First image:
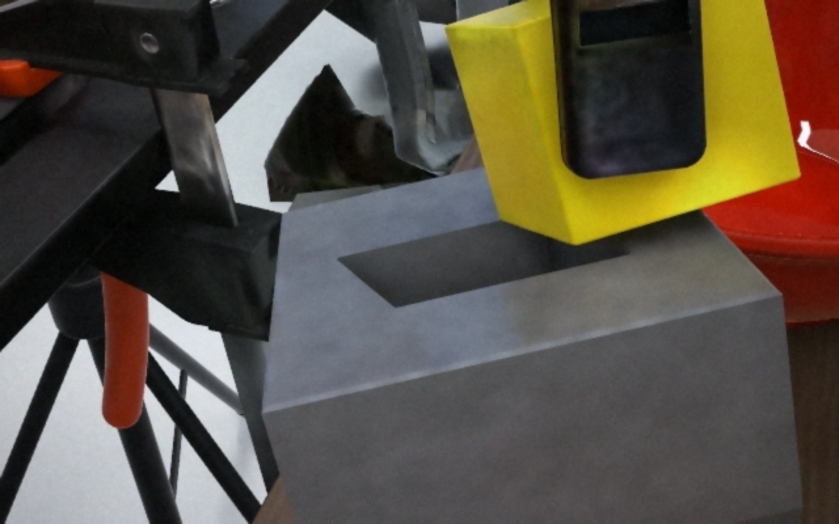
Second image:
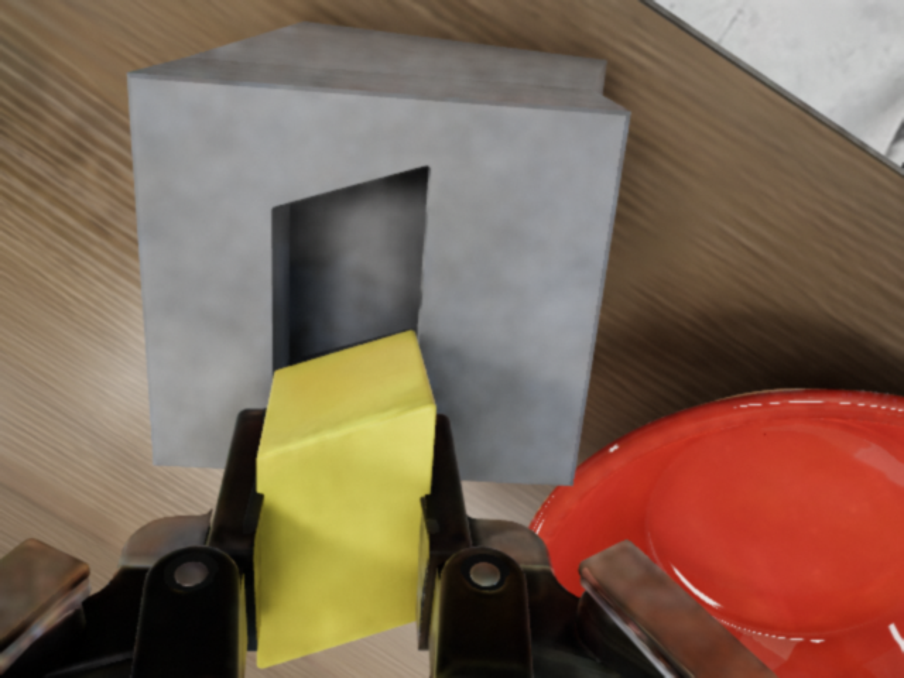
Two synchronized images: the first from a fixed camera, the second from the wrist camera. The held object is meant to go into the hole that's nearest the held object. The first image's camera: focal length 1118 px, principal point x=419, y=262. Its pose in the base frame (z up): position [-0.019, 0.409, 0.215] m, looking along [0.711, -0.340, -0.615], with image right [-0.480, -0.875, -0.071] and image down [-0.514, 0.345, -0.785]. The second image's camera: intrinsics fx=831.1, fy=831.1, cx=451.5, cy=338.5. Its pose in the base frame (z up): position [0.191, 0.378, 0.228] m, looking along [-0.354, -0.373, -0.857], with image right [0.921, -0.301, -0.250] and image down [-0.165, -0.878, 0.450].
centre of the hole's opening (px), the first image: x=474, y=255
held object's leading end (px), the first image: x=641, y=200
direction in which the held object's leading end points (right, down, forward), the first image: [0.28, 0.91, 0.31]
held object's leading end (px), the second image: x=342, y=441
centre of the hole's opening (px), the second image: x=347, y=291
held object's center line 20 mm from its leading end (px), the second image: x=340, y=490
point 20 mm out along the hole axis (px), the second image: x=337, y=330
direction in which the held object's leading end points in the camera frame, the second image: [-0.11, -0.32, 0.94]
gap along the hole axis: 3 mm
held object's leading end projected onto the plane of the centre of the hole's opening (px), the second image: x=343, y=433
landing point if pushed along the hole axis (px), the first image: x=643, y=217
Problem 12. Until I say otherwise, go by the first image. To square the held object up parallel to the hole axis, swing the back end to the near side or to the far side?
near side
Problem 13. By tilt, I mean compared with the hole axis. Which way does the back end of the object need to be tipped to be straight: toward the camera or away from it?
The back end needs to be tipped toward the camera.
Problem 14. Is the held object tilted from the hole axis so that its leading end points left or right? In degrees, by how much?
4.7° right
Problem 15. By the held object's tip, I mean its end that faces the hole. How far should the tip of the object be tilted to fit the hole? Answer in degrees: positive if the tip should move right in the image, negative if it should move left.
-4.7°
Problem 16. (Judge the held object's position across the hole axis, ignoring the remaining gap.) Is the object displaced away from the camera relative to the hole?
Yes
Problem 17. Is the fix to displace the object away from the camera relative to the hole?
No
